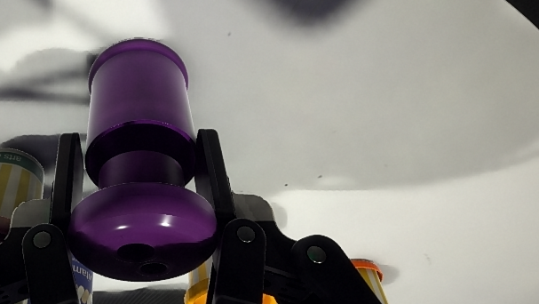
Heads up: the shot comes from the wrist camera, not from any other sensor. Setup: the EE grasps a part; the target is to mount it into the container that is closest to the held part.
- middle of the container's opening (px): (142, 164)
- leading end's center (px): (141, 177)
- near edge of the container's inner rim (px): (140, 123)
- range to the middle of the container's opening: 15.0 cm
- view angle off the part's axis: 54.3°
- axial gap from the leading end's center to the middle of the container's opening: 11.0 mm
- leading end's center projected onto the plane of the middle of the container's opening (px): (140, 155)

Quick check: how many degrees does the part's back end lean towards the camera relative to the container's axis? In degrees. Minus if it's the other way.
-6.8

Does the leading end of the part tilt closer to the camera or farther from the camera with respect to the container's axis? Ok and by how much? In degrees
closer, 6.8°

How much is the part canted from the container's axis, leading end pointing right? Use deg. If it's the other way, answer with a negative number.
0.5

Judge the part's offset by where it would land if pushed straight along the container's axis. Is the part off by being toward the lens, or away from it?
Toward the lens, 4.9 mm.

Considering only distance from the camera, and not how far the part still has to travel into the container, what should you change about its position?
Move it farther from the camera
